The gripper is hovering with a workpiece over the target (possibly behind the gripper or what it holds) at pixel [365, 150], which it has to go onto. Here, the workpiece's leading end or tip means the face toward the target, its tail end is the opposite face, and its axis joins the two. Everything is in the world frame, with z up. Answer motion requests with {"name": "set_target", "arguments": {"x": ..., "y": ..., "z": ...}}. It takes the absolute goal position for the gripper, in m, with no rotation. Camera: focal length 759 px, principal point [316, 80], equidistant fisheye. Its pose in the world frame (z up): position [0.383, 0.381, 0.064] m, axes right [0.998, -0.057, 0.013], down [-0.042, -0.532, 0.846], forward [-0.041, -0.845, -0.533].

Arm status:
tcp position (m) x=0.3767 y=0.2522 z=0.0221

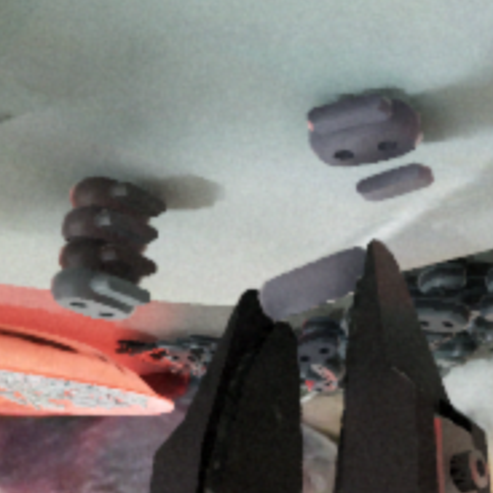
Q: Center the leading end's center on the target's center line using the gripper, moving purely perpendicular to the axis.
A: {"name": "set_target", "arguments": {"x": 0.3872, "y": 0.2506, "z": 0.0221}}
